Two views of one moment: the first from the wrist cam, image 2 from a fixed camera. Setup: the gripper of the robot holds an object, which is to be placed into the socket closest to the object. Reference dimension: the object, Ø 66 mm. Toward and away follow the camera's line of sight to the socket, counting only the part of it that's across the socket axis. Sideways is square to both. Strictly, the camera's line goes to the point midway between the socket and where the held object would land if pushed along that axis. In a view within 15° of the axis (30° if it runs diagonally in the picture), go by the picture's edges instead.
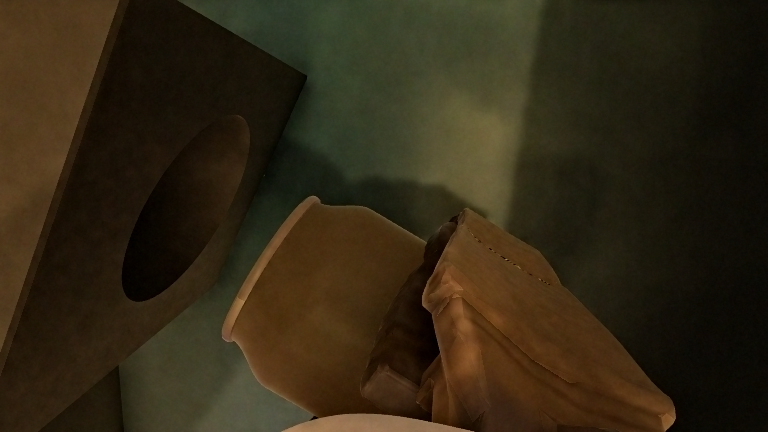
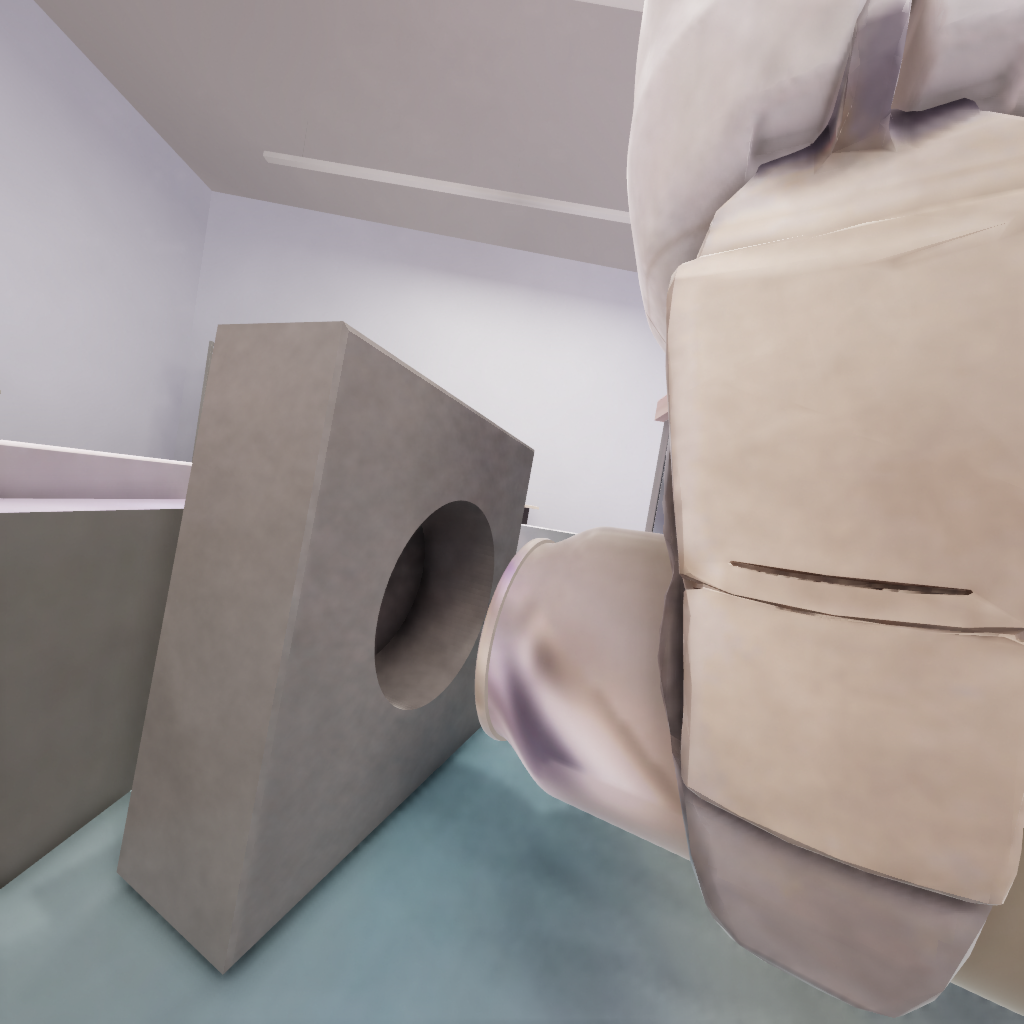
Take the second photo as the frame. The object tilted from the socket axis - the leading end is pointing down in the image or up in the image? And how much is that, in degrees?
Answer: Down, 1°
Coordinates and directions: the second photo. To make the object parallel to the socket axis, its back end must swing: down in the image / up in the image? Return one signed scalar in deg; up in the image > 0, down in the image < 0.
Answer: -1
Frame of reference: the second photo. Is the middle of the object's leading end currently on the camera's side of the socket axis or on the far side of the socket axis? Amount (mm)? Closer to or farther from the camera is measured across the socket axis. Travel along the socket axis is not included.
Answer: Camera's side, 6 mm
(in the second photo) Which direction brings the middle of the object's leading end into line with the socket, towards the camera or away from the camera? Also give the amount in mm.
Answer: Away, 6 mm
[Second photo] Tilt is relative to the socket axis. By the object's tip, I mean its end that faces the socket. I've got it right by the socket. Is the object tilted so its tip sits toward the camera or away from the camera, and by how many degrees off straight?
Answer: Tip away from the camera, 4°
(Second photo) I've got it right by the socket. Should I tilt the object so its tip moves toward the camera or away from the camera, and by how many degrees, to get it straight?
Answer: Tip toward the camera, 4°
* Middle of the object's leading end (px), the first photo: (270, 264)
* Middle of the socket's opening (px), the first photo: (196, 208)
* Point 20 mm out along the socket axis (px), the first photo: (251, 235)
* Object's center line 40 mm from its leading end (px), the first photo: (373, 323)
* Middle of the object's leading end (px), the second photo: (524, 632)
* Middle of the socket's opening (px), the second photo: (448, 601)
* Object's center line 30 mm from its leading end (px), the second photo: (633, 663)
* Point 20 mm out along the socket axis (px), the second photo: (503, 617)
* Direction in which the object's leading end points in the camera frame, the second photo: [-0.89, -0.12, 0.44]
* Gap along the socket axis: 30 mm
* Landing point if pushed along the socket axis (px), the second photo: (436, 606)
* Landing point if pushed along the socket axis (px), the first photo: (190, 224)
